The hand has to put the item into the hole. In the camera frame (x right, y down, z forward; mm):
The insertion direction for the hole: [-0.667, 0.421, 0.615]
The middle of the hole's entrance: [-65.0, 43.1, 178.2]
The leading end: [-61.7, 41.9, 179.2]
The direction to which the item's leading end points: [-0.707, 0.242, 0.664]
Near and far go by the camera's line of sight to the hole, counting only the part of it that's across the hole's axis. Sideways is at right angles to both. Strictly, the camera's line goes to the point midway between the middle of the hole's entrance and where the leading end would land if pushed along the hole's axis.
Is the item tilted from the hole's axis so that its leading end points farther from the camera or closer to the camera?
farther
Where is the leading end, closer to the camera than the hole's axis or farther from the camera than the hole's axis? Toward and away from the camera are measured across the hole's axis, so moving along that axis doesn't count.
farther
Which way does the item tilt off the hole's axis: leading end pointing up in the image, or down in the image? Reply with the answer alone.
up
